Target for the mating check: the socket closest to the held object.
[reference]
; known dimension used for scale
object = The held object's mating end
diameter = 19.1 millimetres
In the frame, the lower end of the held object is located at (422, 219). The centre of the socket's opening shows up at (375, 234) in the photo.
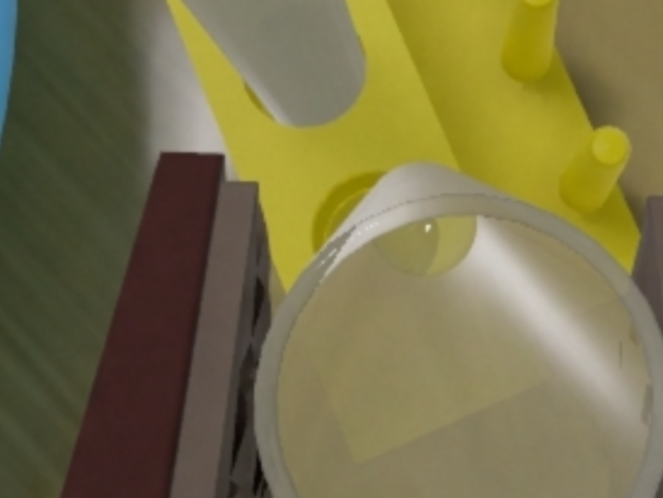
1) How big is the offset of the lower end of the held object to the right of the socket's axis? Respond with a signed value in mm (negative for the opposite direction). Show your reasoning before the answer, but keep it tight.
Bottom at (422, 219), socket at (375, 234)
Gap along the axis ≈ 2.6 mm
Pushed straight in, it lands at (422, 220)
Its miss has a component of 47.6 px right
Scale that way ≈ 5.91 px/mm
Offset = 47.6 / 5.91 = 8.1 mm
Final answer: 8.1
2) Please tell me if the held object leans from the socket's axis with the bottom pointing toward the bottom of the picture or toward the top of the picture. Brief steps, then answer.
Bottom at (422, 219)
50 mm back along its center line: (426, 235)
If it were straight, that would be at (412, 187)
The difference has a component of 48.0 px toward the bottom of the picture
At about 7.27 px/mm, that's 48.0 / 7.27 = 6.6 mm
Its back end leans asin(6.6 / 50) = 8° that way, so its bottom points toward the top of the picture
Final answer: Up
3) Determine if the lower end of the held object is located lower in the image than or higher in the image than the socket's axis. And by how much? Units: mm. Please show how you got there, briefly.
Bottom at (422, 219), socket at (375, 234)
Gap along the axis ≈ 2.6 mm
Pushed straight in, it lands at (422, 220)
Its miss has a component of 13.7 px toward the top of the picture
Scale that way ≈ 5.93 px/mm
Offset = 13.7 / 5.93 = 2.3 mm
Final answer: Higher, 2.3 mm
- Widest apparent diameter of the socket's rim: 130 px
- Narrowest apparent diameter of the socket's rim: 127 px
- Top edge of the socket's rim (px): (375, 170)
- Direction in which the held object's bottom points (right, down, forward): [-0.03, 0.07, 1.00]
